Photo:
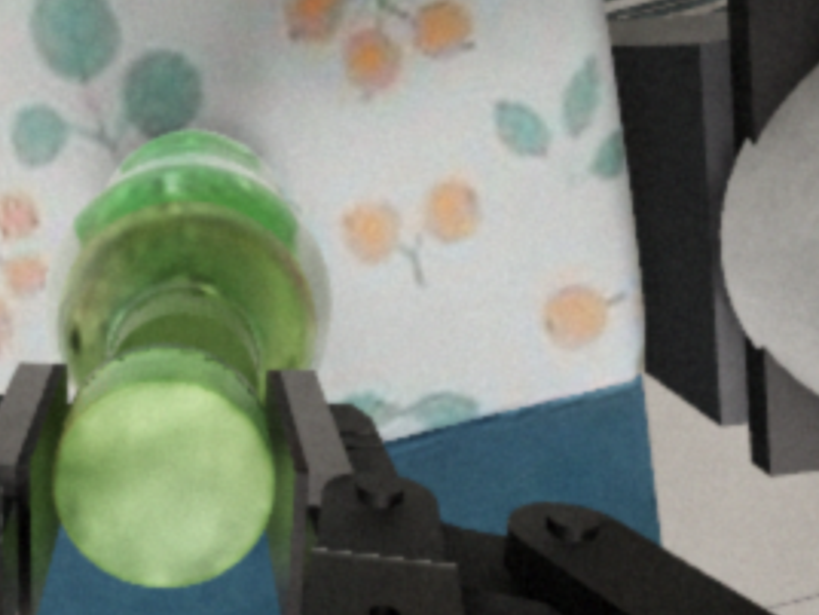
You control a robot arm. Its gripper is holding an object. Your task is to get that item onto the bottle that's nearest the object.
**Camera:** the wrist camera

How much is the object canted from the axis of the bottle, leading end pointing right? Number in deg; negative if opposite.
-0.8
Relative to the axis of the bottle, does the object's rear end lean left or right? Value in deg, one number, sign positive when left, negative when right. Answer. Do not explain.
-0.8
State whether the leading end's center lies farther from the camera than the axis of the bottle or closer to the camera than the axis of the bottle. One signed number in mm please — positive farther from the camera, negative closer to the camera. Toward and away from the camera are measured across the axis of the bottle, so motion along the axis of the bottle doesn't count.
+2
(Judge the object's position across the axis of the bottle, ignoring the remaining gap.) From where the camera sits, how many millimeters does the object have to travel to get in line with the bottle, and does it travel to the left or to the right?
2 mm, to the right
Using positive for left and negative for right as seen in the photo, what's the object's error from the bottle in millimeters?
+2 mm
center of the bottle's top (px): (181, 388)
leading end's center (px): (166, 442)
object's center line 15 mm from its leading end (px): (163, 482)
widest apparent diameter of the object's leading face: 206 px
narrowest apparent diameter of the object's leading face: 195 px
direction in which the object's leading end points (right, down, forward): [0.04, -0.20, 0.98]
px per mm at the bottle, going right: 6.1
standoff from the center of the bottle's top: 19 mm
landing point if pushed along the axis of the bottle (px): (170, 400)
